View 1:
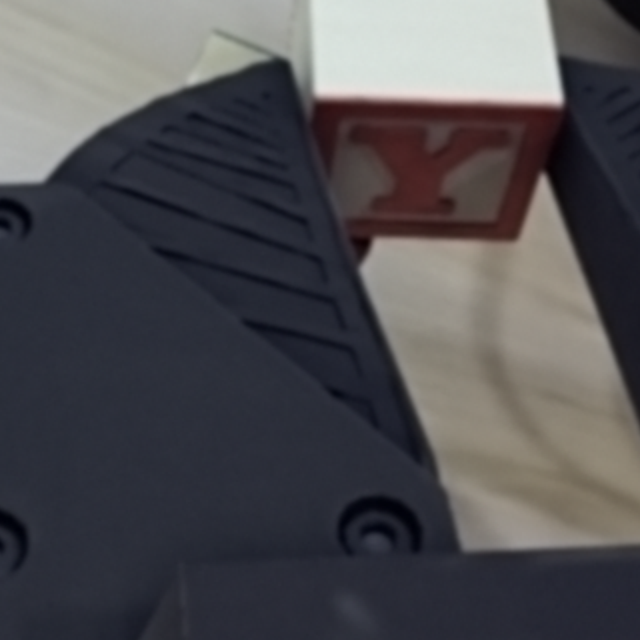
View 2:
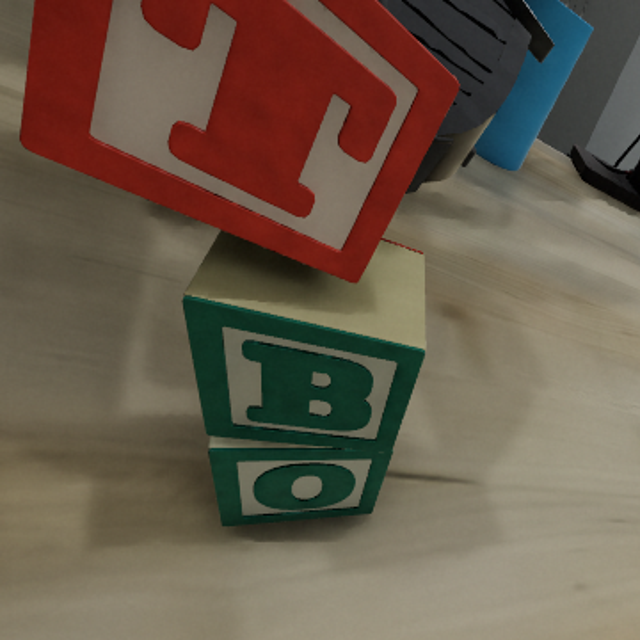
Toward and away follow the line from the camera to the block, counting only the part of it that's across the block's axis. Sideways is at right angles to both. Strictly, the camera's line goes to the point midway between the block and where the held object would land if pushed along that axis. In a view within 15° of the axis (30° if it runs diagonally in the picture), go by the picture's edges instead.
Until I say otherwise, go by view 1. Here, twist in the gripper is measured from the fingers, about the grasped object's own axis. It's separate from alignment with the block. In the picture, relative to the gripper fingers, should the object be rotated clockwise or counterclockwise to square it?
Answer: It should be rotated counterclockwise.

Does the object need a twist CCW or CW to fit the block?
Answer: It needs a 13° twist CW.

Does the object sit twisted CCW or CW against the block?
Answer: It sits twisted 13° CCW.

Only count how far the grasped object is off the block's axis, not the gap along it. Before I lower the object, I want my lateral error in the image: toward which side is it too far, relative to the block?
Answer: The right.

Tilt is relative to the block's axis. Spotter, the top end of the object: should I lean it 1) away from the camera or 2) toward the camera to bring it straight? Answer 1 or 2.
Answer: 1

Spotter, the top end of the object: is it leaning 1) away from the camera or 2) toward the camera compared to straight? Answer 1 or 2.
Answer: 2

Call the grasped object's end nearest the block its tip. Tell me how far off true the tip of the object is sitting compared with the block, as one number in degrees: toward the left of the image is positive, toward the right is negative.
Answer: -12°

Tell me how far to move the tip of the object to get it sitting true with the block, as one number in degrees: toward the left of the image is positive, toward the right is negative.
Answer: 12°
